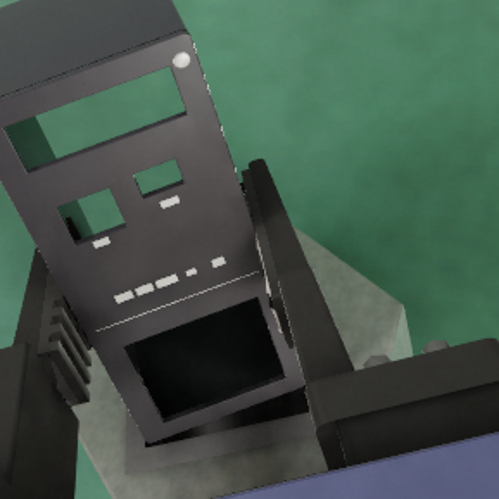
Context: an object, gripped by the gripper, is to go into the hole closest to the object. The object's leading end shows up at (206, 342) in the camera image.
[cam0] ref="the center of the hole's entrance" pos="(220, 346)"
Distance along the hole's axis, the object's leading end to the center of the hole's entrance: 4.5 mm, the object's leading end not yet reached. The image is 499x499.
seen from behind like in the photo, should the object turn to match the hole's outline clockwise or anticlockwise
clockwise

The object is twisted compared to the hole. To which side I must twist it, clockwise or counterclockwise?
Clockwise

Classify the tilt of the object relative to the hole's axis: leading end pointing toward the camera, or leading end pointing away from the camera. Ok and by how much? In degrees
Toward, 1 degree

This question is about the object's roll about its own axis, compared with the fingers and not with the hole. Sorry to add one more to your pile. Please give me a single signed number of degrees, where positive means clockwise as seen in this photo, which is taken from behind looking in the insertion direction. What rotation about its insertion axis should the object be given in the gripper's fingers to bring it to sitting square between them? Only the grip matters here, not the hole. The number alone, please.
7

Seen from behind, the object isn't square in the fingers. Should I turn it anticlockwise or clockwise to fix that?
clockwise

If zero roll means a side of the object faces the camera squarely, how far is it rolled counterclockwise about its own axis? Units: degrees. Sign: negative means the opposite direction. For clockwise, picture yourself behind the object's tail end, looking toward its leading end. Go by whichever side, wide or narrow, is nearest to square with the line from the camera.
-6
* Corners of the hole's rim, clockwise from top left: (142, 296), (282, 262), (319, 410), (145, 448)
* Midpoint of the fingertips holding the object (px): (161, 218)
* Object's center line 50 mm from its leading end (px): (145, 200)
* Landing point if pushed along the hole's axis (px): (210, 352)
